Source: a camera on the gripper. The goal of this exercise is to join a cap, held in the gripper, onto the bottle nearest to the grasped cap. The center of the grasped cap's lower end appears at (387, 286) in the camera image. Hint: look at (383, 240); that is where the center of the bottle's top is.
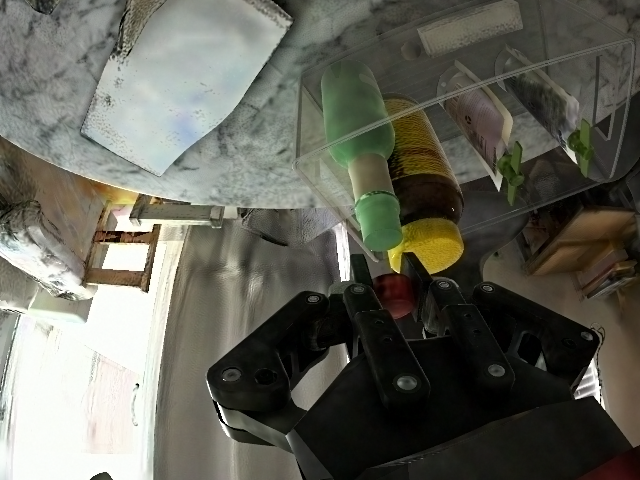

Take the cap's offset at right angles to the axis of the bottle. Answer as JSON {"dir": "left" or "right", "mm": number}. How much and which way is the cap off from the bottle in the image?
{"dir": "left", "mm": 2.3}
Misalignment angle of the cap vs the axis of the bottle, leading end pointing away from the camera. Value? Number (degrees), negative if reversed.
5.1
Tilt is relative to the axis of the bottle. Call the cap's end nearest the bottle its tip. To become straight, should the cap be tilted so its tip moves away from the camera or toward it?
It should be tilted so its tip moves toward the camera.
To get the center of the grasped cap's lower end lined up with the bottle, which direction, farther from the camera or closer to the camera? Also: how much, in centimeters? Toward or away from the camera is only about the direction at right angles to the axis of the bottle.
0.03 cm closer
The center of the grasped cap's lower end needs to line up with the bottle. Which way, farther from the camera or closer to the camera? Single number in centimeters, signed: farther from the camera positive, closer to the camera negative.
-0.03
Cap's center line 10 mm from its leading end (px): (390, 304)
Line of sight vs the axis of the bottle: 56.7°
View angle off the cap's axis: 59.7°
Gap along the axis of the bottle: 2.66 cm
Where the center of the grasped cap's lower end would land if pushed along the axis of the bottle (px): (379, 241)
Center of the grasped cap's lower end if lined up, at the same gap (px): (391, 285)
